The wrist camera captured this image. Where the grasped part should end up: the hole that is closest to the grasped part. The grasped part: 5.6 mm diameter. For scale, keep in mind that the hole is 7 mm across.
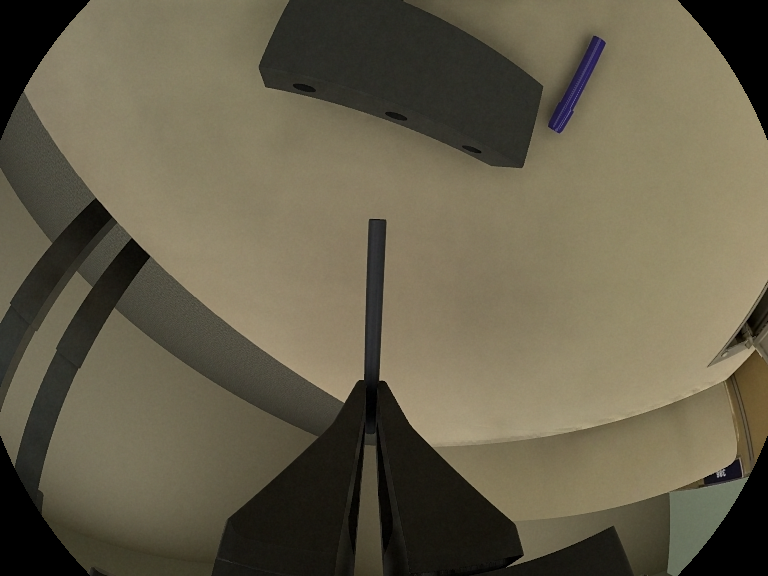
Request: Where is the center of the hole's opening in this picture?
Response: (396, 116)

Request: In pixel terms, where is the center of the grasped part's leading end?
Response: (377, 219)

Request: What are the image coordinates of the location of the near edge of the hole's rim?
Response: (396, 113)

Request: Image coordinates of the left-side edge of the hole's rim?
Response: (385, 113)

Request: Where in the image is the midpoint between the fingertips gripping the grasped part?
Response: (371, 391)

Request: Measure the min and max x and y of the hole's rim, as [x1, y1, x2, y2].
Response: [385, 111, 407, 120]

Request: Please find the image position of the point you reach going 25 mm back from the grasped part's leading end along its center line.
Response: (374, 297)

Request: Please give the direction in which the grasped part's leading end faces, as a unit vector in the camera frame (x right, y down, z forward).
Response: [0.05, -0.96, -0.26]

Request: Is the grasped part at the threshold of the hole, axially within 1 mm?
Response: No

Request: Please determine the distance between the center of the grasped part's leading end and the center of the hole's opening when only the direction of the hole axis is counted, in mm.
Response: 32.6

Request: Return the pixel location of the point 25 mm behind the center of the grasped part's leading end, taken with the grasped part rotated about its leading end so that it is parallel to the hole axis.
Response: (356, 293)

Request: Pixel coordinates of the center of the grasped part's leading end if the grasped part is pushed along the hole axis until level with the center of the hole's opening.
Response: (408, 120)

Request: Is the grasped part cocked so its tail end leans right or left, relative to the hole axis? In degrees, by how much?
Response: 14° right

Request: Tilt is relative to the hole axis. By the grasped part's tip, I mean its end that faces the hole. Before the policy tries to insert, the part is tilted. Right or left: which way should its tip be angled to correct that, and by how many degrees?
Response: Right, 14 degrees

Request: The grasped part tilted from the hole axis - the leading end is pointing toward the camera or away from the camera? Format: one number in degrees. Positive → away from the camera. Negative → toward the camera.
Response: 4

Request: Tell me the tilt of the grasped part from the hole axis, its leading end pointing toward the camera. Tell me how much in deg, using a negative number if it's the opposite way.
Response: -4
